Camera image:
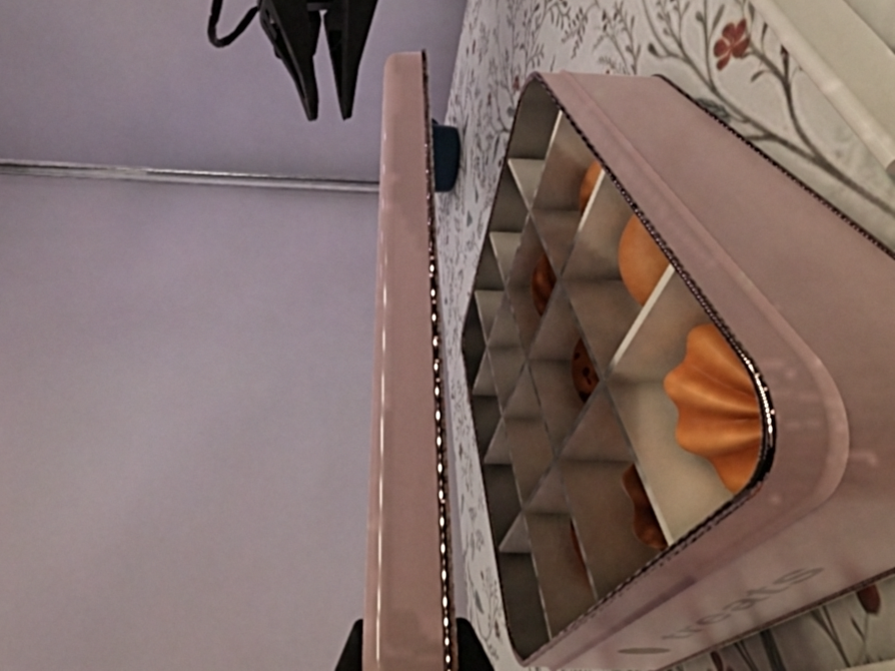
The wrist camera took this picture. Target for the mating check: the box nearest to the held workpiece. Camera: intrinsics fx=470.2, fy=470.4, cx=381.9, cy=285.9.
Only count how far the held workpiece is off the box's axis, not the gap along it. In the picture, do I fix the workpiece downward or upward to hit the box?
Fix it upward in the picture.
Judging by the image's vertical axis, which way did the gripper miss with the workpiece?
Down
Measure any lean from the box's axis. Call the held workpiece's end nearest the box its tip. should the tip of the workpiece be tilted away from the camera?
yes
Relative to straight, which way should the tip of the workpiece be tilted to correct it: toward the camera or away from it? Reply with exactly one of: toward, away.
away
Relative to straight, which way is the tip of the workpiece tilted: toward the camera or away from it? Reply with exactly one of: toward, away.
toward
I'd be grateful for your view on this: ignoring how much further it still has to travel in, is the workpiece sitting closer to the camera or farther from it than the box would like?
closer
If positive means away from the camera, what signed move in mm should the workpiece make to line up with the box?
+9.8 mm
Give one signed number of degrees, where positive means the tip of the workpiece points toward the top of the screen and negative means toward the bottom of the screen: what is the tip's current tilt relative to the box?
2
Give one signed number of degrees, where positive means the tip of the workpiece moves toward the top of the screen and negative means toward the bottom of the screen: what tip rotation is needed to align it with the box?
-2
